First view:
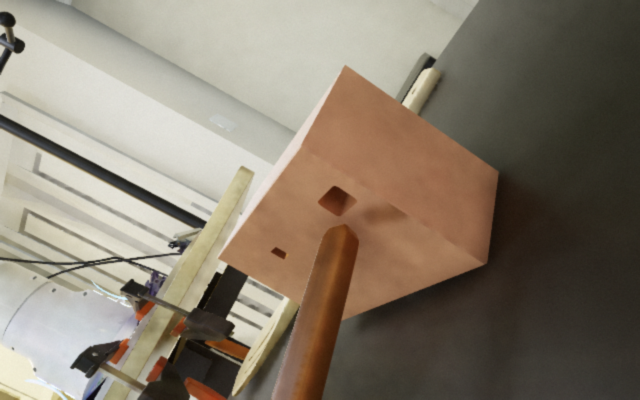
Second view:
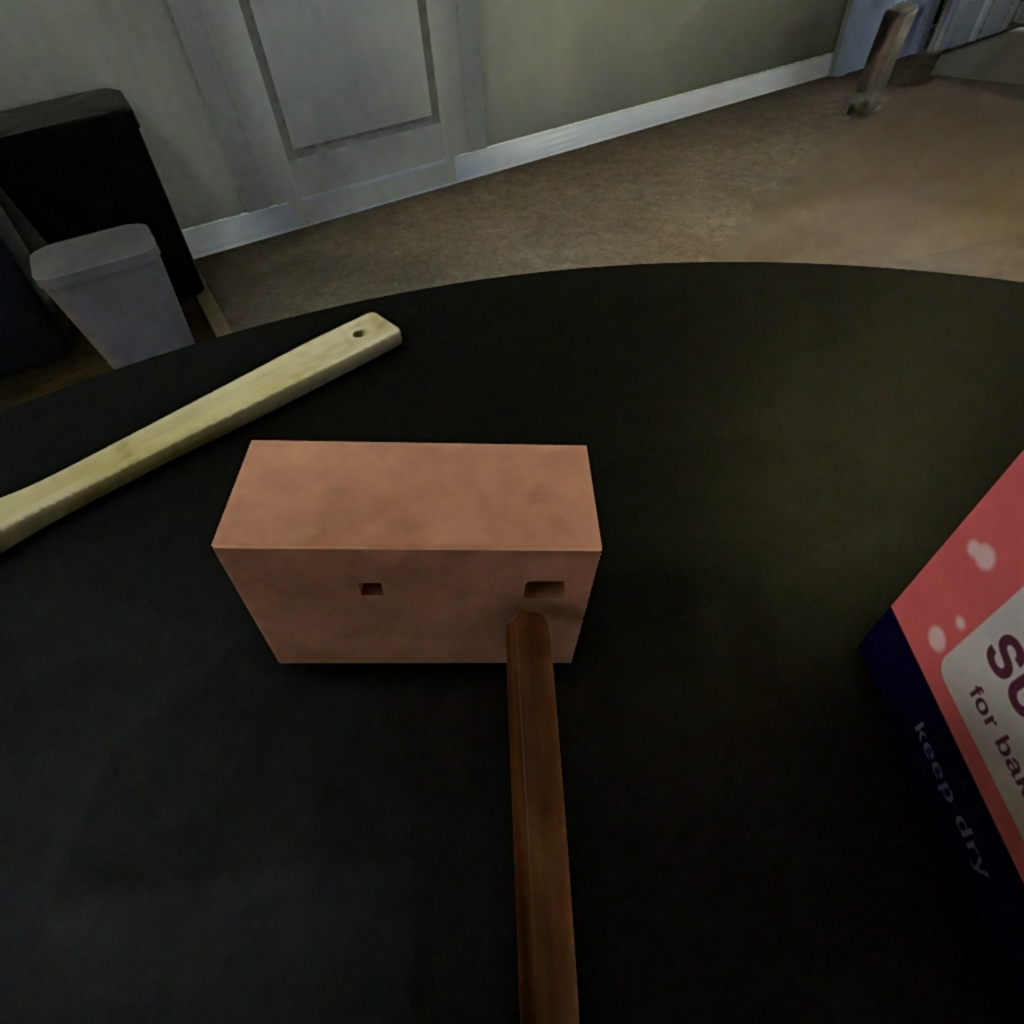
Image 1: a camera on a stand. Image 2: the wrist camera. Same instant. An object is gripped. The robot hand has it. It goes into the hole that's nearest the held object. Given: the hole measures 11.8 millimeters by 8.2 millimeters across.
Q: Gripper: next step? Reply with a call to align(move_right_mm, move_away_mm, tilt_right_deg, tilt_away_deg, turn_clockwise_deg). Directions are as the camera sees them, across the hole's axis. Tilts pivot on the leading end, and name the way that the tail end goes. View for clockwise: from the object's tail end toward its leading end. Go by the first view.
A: align(-4.7, -6.6, -5, -1, -22)
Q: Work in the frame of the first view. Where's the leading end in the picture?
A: (343, 230)
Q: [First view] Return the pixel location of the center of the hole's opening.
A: (336, 201)
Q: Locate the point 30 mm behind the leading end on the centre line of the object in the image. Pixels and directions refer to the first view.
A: (315, 331)
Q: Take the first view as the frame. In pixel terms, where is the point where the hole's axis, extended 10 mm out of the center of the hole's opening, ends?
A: (324, 229)
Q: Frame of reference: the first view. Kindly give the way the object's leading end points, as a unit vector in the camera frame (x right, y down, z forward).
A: [0.26, -0.79, 0.56]
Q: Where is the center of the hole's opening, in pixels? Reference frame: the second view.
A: (546, 589)
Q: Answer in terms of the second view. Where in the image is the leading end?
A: (526, 614)
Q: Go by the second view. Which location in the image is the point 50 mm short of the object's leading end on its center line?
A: (536, 827)
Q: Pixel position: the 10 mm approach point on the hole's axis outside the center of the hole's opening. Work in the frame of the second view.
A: (549, 623)
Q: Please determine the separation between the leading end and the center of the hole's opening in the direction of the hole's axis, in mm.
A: 4 mm
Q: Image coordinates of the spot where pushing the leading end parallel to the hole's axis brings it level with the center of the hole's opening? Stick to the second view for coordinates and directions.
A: (526, 602)
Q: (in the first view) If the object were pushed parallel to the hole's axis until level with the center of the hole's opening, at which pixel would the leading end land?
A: (347, 220)
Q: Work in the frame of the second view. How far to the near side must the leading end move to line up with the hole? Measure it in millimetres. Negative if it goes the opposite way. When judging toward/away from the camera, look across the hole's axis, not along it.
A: 6
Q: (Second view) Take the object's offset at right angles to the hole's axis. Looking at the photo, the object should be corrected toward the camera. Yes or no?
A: Yes
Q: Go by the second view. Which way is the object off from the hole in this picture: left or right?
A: left
